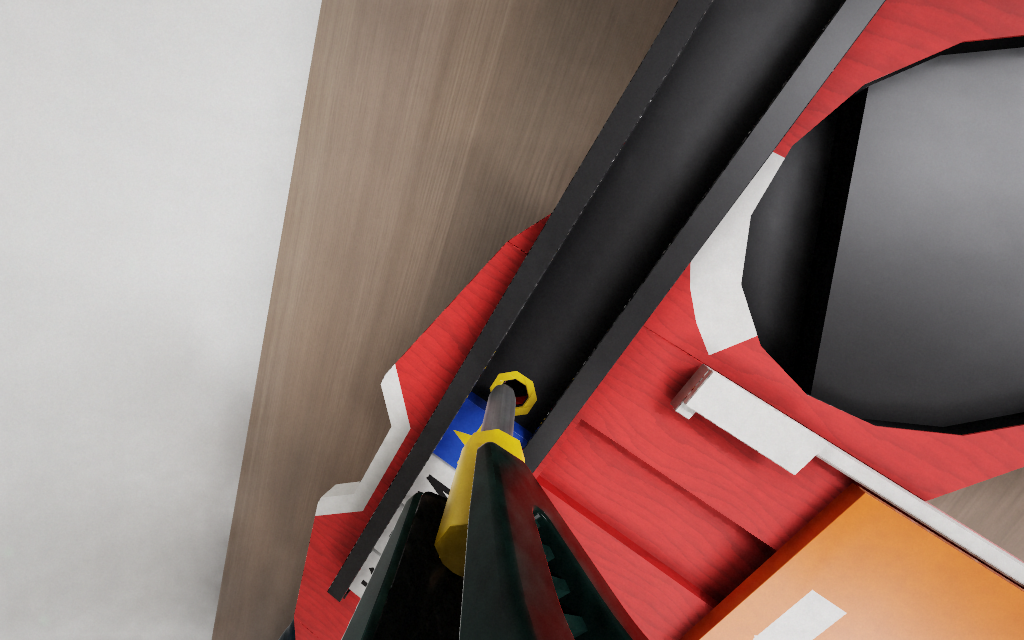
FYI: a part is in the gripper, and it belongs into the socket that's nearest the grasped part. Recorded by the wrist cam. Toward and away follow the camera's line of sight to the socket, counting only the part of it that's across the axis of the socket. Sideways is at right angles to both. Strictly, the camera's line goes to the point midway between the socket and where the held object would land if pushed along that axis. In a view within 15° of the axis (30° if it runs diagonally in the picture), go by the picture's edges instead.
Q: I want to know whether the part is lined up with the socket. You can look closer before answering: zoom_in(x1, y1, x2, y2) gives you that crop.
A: zoom_in(440, 340, 560, 460)
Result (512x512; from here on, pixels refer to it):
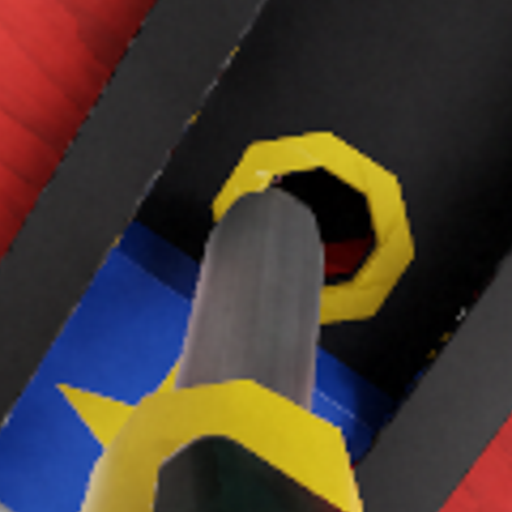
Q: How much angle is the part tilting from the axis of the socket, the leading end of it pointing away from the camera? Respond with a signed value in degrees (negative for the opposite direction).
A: -5
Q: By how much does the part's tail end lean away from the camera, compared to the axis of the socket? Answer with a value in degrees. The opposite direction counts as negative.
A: 5
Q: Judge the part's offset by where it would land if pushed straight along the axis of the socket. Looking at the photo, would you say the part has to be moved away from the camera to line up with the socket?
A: Yes
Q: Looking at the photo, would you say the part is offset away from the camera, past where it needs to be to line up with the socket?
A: No
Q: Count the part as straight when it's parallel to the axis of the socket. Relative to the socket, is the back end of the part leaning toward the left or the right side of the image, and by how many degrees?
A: Toward the right side, 13 degrees
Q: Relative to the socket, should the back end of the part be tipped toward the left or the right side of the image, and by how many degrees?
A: Toward the left side, 13 degrees
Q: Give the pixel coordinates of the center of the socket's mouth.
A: [311, 230]
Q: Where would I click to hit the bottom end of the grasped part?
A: [270, 224]
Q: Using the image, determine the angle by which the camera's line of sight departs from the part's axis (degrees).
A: 33
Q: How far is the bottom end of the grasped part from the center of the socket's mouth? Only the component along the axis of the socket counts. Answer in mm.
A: 10.0 mm
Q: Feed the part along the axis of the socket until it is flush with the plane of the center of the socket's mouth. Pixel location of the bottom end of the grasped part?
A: [296, 183]
